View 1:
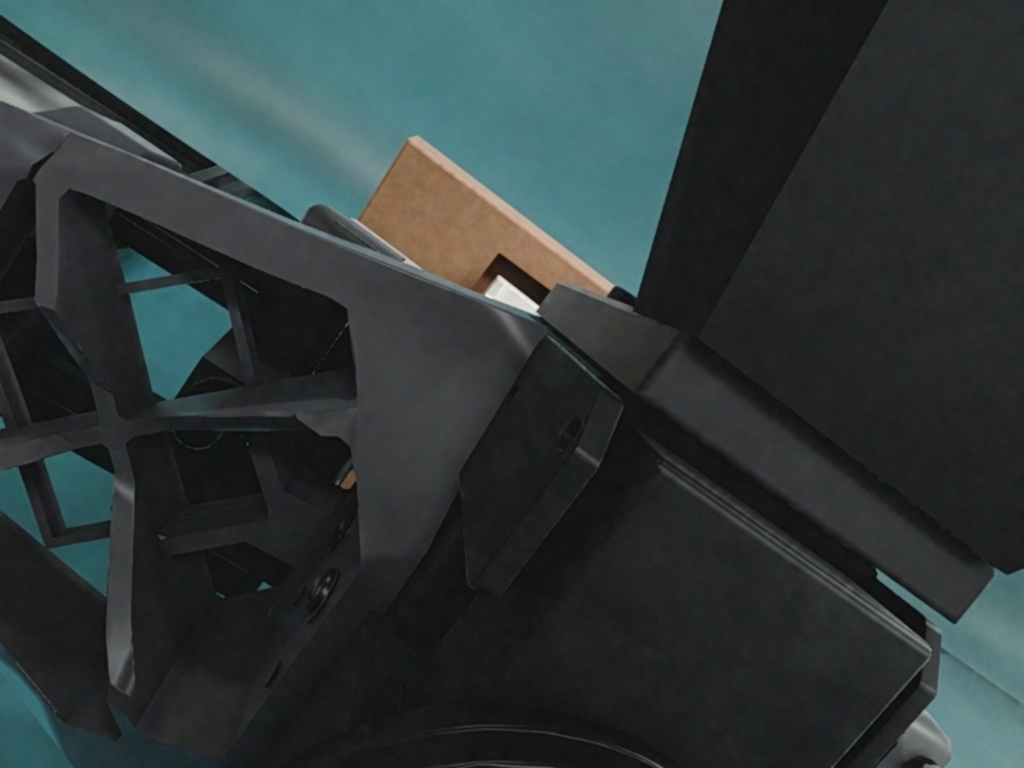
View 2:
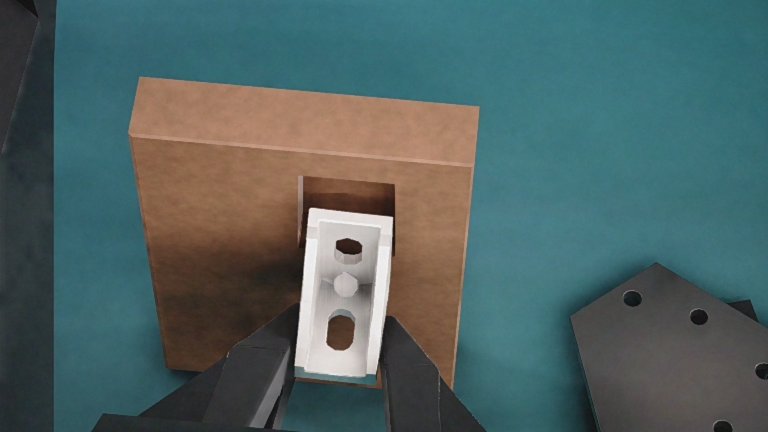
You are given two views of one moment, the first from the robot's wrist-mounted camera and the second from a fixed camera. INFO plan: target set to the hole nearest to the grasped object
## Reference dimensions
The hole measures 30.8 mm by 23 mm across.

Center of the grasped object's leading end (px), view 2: [349, 245]
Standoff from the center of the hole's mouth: 6.0 mm
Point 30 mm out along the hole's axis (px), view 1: [490, 352]
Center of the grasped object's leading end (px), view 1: [494, 331]
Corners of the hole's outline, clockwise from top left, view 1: [497, 250], [560, 297], [498, 374], [437, 332]
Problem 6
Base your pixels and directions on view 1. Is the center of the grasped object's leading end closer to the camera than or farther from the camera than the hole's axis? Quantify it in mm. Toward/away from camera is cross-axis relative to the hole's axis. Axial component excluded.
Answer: 3.0 mm farther
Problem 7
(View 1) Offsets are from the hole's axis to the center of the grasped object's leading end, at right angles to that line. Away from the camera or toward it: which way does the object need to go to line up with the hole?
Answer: toward
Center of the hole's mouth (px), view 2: [346, 217]
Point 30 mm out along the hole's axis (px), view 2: [331, 330]
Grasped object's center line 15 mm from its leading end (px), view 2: [342, 301]
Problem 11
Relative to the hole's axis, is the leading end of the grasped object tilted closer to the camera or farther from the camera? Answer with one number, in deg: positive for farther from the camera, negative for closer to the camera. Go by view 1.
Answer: 1
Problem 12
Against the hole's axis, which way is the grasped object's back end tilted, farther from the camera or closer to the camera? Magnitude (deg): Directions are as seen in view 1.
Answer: 1° closer
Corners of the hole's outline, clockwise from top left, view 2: [295, 175], [397, 184], [394, 256], [298, 247]
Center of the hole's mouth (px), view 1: [497, 315]
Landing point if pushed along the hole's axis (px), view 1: [496, 324]
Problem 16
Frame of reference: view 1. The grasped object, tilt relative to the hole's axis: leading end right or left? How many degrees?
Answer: 1° left
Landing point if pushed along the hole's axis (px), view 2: [351, 223]
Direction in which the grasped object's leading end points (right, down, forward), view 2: [0.10, -0.83, 0.56]
